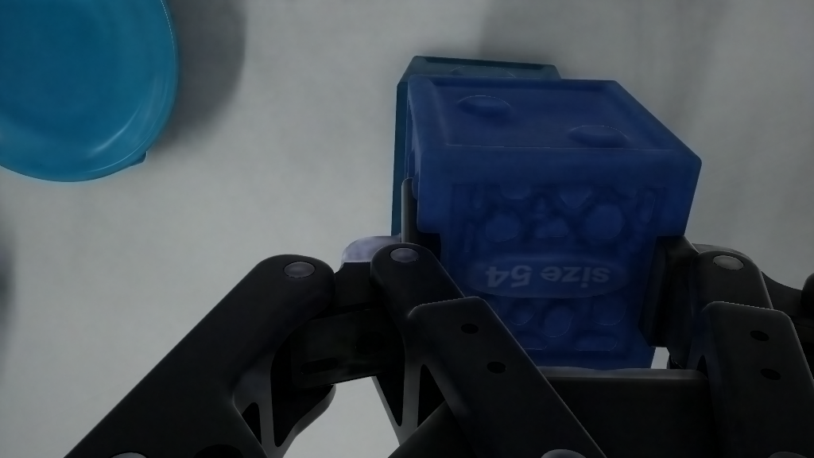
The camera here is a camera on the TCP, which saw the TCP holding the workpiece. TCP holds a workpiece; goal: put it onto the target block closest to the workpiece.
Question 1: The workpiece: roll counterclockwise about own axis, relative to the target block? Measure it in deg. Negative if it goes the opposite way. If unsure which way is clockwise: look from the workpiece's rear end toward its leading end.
0
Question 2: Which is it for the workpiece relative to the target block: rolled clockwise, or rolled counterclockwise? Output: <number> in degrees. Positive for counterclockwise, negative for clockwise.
0
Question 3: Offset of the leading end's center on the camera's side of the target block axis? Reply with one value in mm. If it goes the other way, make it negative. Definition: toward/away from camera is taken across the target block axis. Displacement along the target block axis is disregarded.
+11
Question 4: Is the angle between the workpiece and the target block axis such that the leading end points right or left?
Left
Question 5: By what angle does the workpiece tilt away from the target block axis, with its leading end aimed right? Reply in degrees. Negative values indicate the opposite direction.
-7
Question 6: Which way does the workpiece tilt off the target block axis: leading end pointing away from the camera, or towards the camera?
Towards
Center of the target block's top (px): [476, 172]
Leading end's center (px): [503, 172]
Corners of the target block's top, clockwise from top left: [396, 82], [572, 93], [550, 256], [390, 243]
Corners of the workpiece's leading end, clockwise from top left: [408, 72], [618, 78], [585, 259], [401, 256]
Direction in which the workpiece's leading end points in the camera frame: [-0.03, -0.47, 0.88]
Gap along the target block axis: 36 mm
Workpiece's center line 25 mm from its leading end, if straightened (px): [506, 205]
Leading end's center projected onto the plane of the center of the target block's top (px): [499, 138]
